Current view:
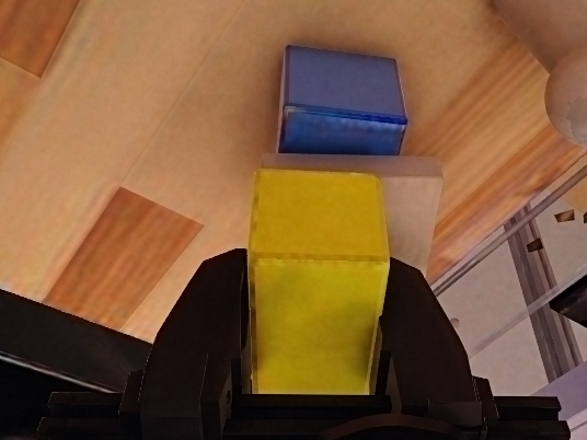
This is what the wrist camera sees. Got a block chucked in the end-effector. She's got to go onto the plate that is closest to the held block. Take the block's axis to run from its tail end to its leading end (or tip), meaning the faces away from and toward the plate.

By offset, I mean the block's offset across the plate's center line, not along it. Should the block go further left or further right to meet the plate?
right
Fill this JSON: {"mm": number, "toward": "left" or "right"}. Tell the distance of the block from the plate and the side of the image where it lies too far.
{"mm": 9.0, "toward": "left"}
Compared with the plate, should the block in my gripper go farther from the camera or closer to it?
It should go closer to the camera.
